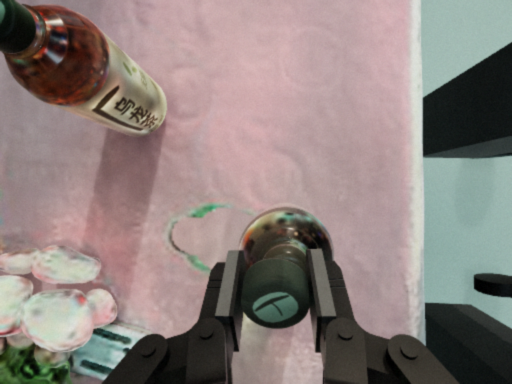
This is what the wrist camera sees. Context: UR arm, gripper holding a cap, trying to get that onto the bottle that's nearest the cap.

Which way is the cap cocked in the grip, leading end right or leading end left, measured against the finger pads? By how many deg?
0°
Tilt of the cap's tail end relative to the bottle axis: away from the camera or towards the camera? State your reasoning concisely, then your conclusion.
If it were straight, the cap would be seen about 17° from end-on
It's seen about 44° from end-on
Its tail end leans 44 - 17 = 27° away from the camera, so its leading end points towards the camera
Answer: away
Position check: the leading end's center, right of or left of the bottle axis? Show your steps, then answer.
Leading end at (275, 281), bottle at (285, 273)
Gap along the axis ≈ 13.4 mm
Pushed straight on, it lands at (275, 273)
Its miss has a component of 10.2 px left
Scale that way ≈ 1.99 px/mm
Offset = 10.2 / 1.99 = 5.1 mm
Answer: left
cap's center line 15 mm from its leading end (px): (275, 307)
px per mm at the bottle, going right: 2.0
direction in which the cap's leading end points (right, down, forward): [0.05, -0.47, 0.88]
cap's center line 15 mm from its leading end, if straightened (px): (275, 291)
